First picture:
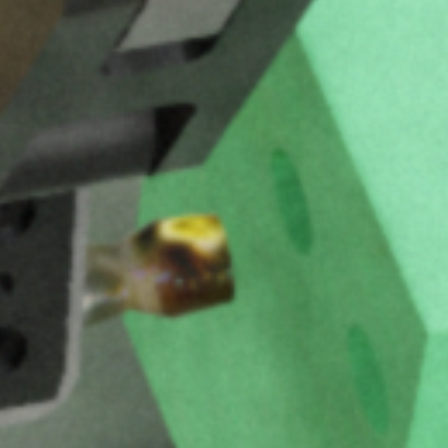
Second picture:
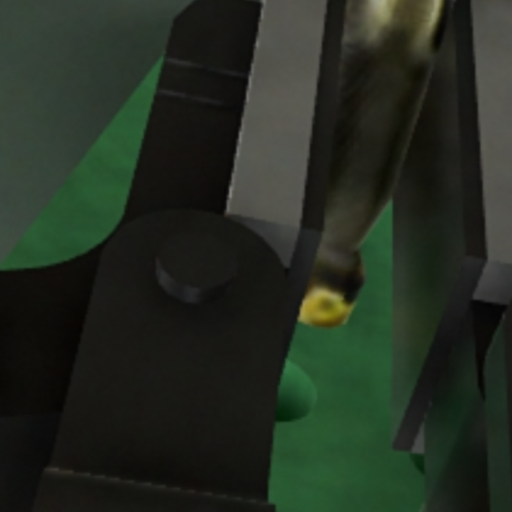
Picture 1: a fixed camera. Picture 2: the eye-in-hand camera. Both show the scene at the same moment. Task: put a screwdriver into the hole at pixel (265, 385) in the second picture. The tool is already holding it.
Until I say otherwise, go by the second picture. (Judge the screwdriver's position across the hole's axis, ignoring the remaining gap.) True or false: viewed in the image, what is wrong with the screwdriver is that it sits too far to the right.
True
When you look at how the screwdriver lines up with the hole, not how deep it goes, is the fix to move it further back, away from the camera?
No
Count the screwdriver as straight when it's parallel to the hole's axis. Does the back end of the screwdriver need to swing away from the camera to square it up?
Yes
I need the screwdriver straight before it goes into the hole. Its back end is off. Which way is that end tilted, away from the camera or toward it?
Toward the camera.
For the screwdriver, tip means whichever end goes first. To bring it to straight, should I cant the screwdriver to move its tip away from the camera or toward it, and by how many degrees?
Tip toward the camera, 1.9°
